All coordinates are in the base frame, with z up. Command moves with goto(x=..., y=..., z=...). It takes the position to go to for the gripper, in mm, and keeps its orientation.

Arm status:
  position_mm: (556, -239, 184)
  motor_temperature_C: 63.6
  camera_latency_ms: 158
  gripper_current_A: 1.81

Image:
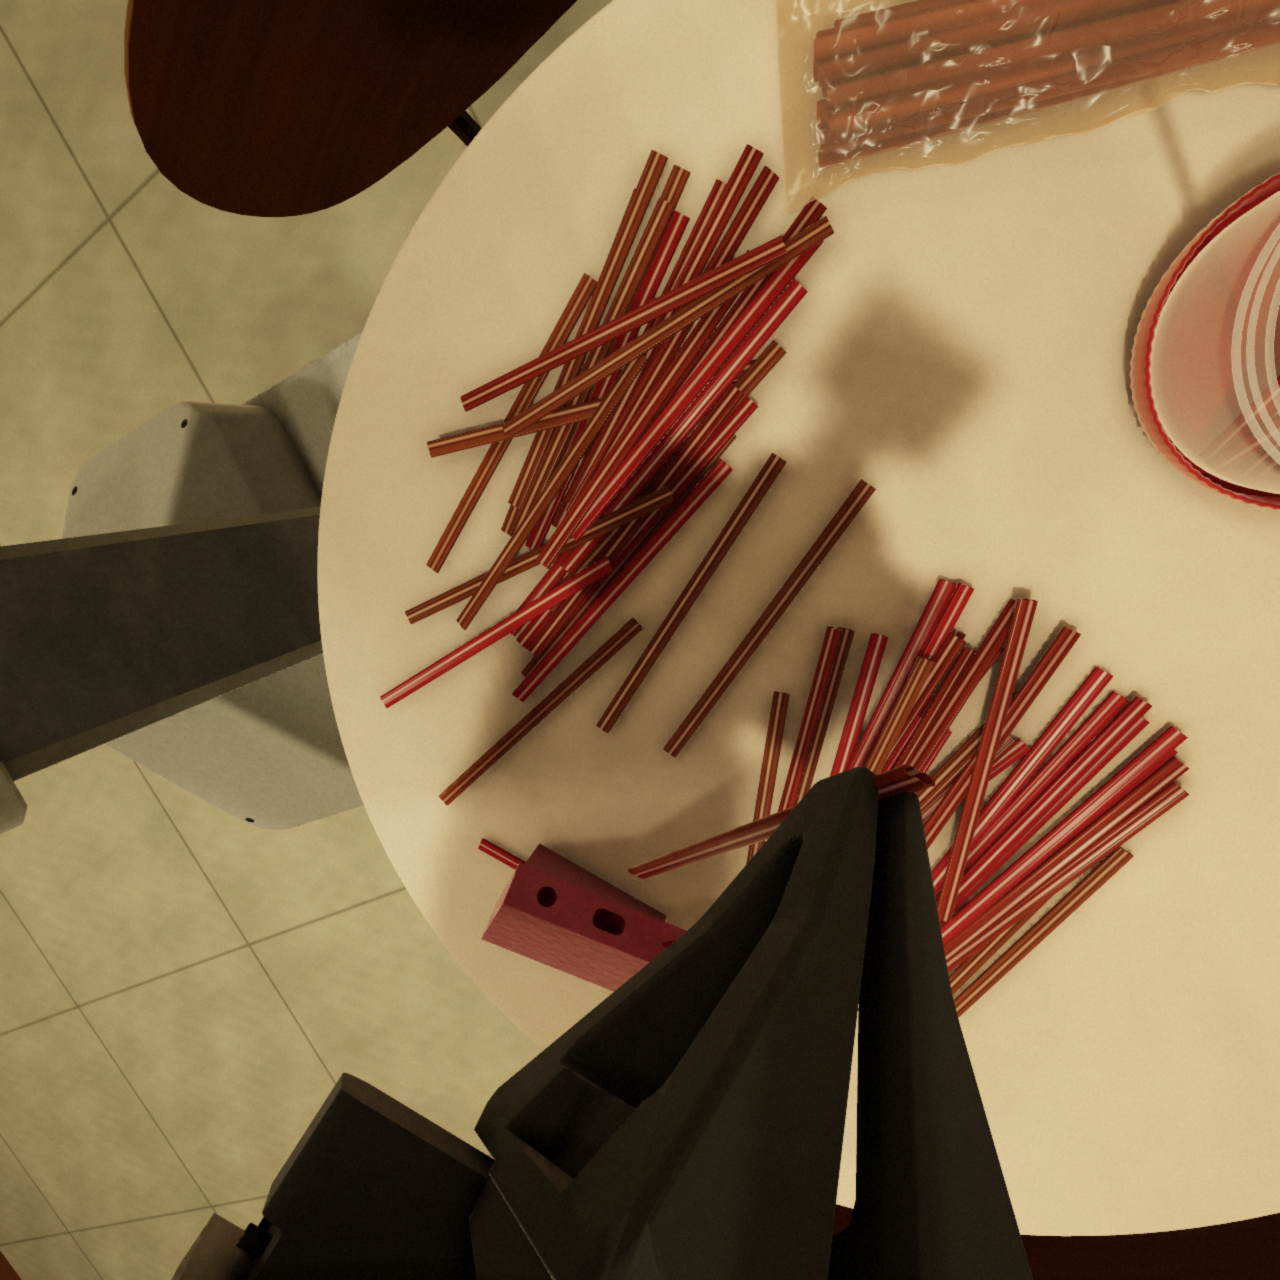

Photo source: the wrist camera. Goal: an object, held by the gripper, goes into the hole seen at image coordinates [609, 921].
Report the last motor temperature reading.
63.6 C
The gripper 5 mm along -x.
goto(x=551, y=-239, z=184)
